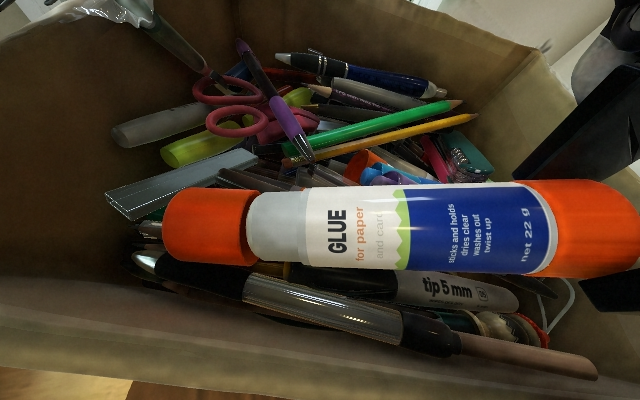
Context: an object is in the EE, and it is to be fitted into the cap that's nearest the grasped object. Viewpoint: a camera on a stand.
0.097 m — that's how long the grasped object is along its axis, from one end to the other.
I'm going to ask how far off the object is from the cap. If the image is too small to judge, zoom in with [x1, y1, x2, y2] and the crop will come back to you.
[190, 80, 510, 400]
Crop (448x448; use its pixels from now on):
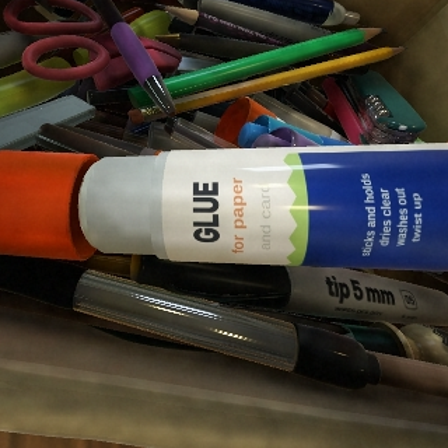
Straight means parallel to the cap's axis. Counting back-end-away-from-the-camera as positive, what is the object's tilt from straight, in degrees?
-7 degrees
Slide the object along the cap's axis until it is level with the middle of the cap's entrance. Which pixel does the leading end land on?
(89, 203)
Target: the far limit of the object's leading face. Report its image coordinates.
(116, 204)
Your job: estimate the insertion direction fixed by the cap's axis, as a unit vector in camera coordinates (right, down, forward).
[-1.00, -0.03, 0.07]
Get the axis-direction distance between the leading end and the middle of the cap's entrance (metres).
0.0024 m
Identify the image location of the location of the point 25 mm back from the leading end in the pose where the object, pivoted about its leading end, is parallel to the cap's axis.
(194, 207)
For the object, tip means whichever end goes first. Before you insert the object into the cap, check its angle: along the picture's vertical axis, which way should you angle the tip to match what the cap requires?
Up
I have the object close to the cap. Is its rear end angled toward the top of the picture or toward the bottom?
Top
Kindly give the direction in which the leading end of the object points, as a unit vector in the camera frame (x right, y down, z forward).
[-0.98, 0.04, 0.19]
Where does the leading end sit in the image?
(98, 204)
